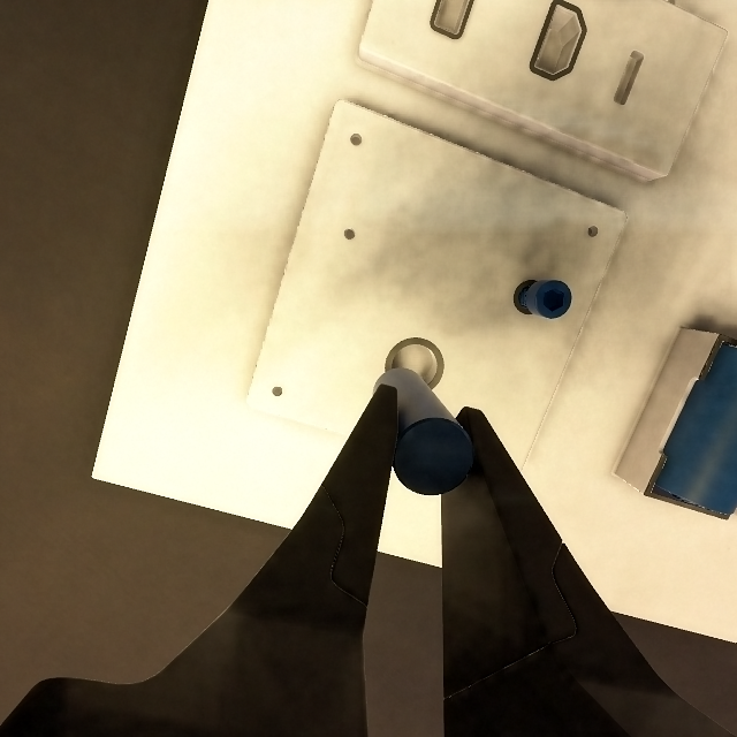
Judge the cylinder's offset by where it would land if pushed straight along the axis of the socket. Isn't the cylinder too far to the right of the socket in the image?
No
